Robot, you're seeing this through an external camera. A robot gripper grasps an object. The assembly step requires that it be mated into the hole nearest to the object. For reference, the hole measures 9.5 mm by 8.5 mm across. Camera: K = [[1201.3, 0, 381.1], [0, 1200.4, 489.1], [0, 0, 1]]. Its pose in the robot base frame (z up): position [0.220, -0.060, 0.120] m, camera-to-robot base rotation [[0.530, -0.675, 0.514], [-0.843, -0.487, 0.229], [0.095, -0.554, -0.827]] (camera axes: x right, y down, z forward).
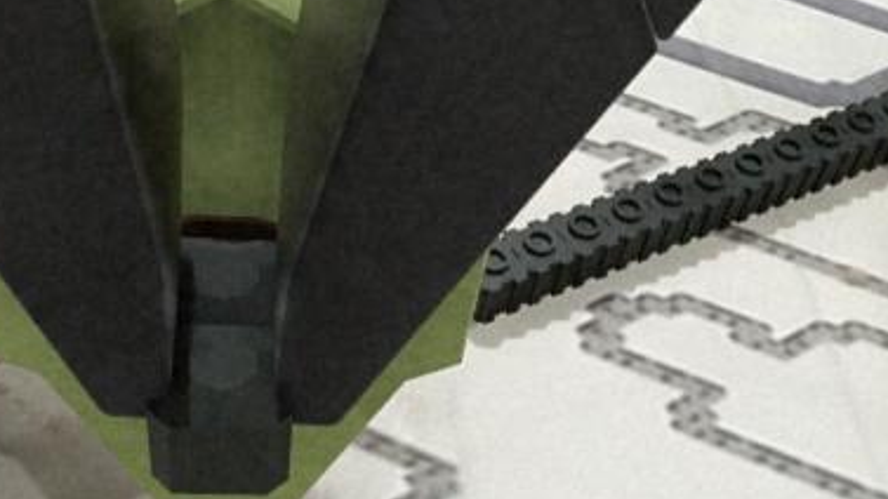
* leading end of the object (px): (227, 271)
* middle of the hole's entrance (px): (225, 262)
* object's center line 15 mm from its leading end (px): (220, 448)
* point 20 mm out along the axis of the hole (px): (221, 482)
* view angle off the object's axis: 44 degrees
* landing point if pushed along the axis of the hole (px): (228, 188)
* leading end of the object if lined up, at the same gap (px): (224, 343)
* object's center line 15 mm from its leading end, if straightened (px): (224, 454)
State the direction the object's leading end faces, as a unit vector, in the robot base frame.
[0.82, 0.57, -0.04]
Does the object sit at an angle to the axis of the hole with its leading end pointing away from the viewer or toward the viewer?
away
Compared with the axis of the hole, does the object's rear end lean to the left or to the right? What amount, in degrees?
left, 1 degree
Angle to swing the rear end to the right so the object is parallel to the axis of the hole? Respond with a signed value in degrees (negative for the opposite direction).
1
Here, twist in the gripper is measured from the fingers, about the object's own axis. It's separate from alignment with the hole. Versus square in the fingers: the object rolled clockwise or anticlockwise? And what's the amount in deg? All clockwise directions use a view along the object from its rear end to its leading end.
anticlockwise, 2 degrees
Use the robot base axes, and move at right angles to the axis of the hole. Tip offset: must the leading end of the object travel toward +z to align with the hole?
no
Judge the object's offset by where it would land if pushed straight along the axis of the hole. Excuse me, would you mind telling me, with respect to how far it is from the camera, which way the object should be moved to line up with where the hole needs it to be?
Farther from the camera
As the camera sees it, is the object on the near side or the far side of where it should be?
the near side
